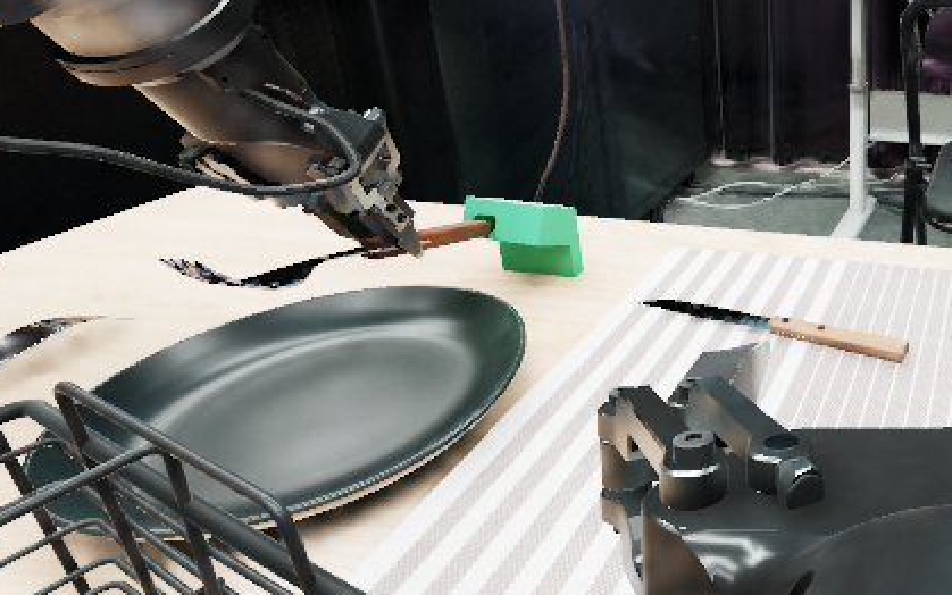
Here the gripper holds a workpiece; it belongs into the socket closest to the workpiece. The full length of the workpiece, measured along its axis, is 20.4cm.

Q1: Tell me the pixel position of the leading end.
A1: (480,227)

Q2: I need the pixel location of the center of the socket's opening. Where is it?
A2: (484,223)

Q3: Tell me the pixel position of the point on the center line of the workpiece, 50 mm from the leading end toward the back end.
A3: (429,237)

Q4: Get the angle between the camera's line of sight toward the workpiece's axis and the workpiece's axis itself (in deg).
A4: 36°

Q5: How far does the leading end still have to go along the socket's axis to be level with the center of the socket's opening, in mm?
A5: 2.7 mm

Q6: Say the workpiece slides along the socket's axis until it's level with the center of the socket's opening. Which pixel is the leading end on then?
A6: (483,227)

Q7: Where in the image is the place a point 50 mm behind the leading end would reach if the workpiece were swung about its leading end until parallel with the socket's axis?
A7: (428,226)

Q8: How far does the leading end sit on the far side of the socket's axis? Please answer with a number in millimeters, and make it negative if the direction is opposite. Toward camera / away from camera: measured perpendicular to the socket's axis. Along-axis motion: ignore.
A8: 0.6

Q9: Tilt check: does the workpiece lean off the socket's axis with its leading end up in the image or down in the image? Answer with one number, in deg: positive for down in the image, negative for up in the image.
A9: -8

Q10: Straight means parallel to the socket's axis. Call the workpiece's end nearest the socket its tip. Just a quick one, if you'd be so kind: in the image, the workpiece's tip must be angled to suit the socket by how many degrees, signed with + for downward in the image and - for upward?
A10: +8°

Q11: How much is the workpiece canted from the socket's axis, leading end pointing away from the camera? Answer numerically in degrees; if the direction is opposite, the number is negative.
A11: 1
